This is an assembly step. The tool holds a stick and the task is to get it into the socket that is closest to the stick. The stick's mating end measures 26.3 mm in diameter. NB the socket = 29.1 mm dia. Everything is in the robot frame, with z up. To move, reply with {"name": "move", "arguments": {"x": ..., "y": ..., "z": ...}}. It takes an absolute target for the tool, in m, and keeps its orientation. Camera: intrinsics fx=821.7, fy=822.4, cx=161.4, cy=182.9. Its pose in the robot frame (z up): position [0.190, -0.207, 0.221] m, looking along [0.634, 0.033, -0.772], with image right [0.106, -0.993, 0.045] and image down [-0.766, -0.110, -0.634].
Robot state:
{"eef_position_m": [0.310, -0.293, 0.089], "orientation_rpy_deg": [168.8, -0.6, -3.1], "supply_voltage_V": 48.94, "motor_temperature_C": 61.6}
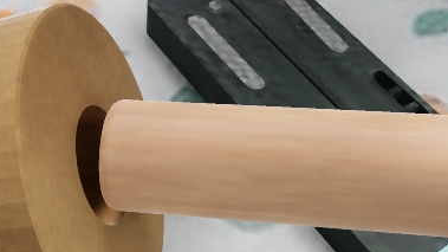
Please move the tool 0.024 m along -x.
{"name": "move", "arguments": {"x": 0.286, "y": -0.293, "z": 0.089}}
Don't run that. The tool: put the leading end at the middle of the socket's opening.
{"name": "move", "arguments": {"x": 0.310, "y": -0.292, "z": 0.085}}
